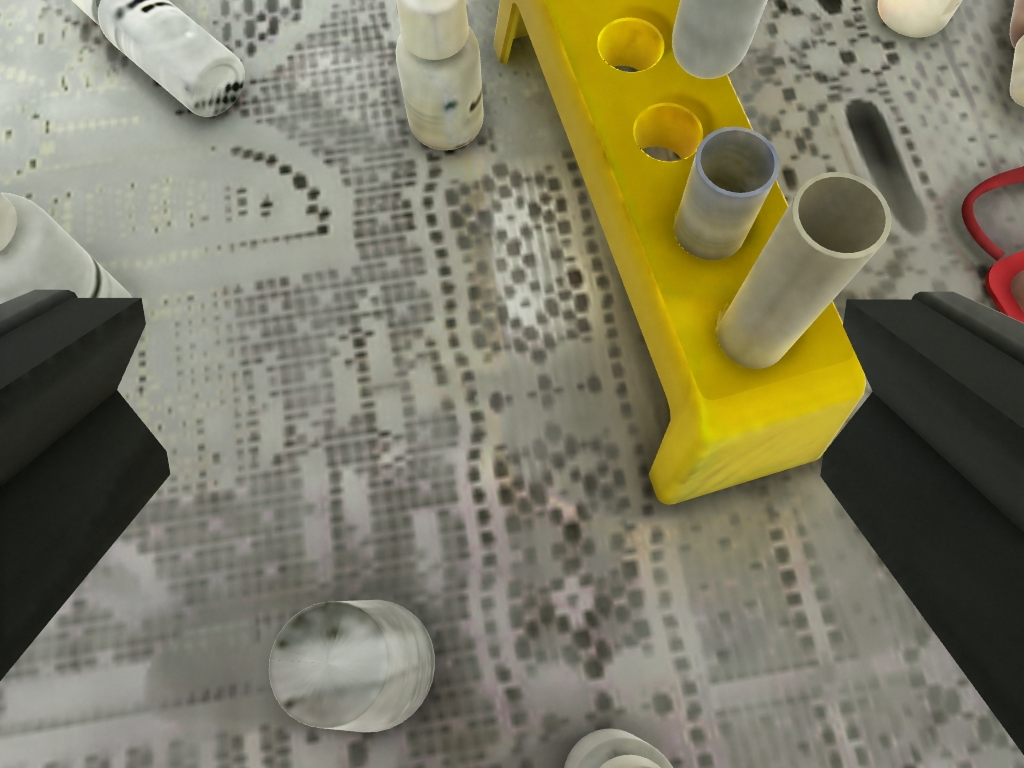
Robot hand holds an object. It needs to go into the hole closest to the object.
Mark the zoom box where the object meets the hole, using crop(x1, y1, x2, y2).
crop(550, 0, 780, 230)
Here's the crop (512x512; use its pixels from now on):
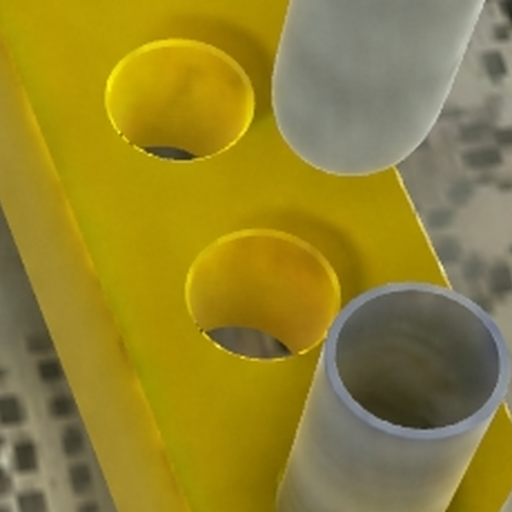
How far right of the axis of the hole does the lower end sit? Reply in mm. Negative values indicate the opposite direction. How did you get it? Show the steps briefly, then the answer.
Lower end at (344, 128), hole at (262, 294)
Gap along the axis ≈ 28.2 mm
Pushed straight in, it lands at (289, 307)
Its miss has a component of 29.3 px right
Scale that way ≈ 9.23 px/mm
Offset = 29.3 / 9.23 = 3.2 mm
Answer: +3.2
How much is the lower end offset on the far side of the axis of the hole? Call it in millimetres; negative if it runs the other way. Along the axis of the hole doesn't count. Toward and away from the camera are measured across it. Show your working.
Lower end at (344, 128), hole at (262, 294)
Gap along the axis ≈ 28.2 mm
Pushed straight in, it lands at (289, 307)
Its miss has a component of 5.9 px towards the camera
Scale that way ≈ 7.8 px/mm
Offset = 5.9 / 7.8 = 0.8 mm
Answer: -0.8
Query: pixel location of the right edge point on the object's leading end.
(413, 145)
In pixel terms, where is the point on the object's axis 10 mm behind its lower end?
(369, 50)
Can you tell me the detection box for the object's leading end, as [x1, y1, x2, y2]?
[274, 72, 414, 185]
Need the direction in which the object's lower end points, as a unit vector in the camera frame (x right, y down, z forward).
[0.00, 0.33, 0.94]
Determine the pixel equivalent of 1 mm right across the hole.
9.2
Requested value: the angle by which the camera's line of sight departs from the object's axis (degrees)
42
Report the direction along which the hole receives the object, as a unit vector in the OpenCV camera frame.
[0.01, 0.32, 0.95]
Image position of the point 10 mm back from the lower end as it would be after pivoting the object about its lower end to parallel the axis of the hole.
(368, 51)
